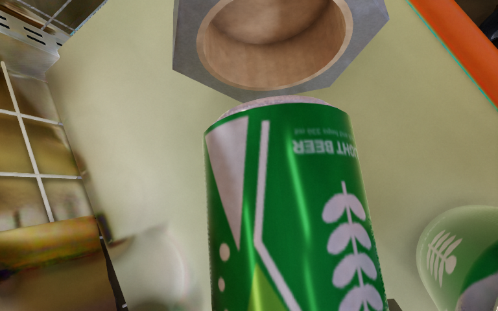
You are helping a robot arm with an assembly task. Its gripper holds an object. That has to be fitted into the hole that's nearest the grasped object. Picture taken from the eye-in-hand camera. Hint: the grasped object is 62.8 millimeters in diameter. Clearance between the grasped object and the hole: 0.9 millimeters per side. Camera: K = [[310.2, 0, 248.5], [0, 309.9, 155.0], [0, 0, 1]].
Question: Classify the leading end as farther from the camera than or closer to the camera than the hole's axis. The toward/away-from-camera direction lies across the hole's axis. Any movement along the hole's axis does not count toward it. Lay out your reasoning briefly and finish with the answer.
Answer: Leading end at [273, 120], hole at [273, 47]
Gap along the axis ≈ 35.4 mm
Pushed straight in, it lands at [265, 55]
Its miss has a component of 7.3 px farther from the camera
Scale that way ≈ 1.43 px/mm
Offset = 7.3 / 1.43 = 5.1 mm
Final answer: farther

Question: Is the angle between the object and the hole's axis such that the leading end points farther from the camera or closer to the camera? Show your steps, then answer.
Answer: If it were straight, the object would be seen about 62° from end-on
It's seen about 69° from end-on
Its tail end leans 69 - 62 = 7° farther from the camera, so its leading end points closer to the camera
Final answer: closer

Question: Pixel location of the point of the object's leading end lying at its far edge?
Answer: [276, 139]

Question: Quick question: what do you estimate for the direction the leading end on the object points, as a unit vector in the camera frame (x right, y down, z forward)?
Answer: [-0.10, -0.96, 0.27]

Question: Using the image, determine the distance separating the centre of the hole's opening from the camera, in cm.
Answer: 15.2 cm

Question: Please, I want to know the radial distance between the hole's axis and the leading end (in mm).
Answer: 6.7 mm
